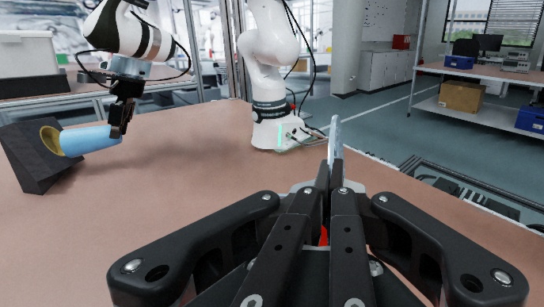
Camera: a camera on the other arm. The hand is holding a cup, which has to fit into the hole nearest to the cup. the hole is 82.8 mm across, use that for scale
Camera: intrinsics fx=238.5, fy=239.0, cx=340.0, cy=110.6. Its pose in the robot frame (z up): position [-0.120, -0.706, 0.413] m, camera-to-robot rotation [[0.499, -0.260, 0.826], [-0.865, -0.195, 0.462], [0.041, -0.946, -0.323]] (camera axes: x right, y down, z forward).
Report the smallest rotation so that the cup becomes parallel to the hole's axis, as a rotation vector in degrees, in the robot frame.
[-7, -12, 0]
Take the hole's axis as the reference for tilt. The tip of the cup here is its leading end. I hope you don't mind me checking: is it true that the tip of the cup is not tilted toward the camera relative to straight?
No
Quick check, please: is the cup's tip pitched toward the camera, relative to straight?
Yes
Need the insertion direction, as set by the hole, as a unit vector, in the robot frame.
[-0.84, 0.45, -0.31]
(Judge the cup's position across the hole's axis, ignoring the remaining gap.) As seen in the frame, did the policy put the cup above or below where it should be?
Below
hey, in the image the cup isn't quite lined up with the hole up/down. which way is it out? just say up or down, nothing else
down
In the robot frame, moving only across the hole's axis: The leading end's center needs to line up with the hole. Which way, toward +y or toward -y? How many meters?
Hard to tell from this view: somewhere between 0.0020 m -y and 0.0190 m +y. A closer look or another angle would help.
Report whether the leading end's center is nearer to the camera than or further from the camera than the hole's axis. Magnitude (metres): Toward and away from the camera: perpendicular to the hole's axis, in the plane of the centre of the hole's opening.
Hard to tell from this view: somewhere between 0.0010 m further and 0.0190 m further. A closer look or another angle would help.
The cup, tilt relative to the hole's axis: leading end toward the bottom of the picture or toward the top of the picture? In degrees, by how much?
14 degrees up
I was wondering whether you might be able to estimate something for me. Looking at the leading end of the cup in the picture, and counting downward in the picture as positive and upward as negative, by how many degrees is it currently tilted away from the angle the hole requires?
-14°
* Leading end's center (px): (67, 144)
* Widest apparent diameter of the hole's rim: 35 px
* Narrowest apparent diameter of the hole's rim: 18 px
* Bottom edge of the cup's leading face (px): (72, 157)
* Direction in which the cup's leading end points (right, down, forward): [-0.85, 0.21, -0.48]
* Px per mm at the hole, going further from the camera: 0.2
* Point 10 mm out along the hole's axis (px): (60, 139)
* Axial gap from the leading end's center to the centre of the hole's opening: 0.0126 m
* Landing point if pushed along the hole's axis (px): (62, 146)
